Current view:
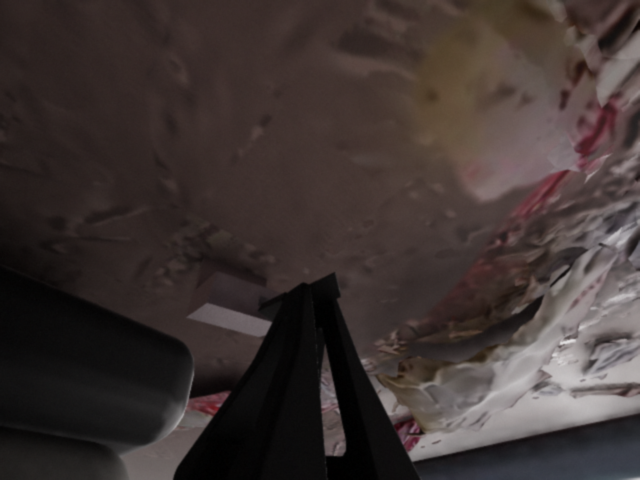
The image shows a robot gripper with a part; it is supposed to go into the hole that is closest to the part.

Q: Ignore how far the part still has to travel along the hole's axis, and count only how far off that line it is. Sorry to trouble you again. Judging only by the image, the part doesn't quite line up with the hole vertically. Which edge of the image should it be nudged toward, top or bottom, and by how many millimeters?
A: Top, 5.0 mm
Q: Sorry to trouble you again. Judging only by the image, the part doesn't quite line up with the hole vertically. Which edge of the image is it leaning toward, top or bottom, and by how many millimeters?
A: Bottom, 5.0 mm
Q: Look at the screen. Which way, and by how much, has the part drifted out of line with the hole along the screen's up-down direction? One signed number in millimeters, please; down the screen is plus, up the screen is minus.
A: +5.0 mm
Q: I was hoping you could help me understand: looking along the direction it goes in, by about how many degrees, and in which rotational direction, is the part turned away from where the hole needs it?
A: 17° clockwise
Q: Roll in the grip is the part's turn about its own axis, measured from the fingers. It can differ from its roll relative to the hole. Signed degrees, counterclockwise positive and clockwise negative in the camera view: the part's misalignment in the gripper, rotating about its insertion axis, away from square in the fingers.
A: -15°
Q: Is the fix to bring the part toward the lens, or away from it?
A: Away from the lens, 6.5 mm.
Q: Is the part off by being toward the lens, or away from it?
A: Toward the lens, 6.5 mm.
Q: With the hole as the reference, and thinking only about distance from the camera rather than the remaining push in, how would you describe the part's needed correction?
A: Further from the camera
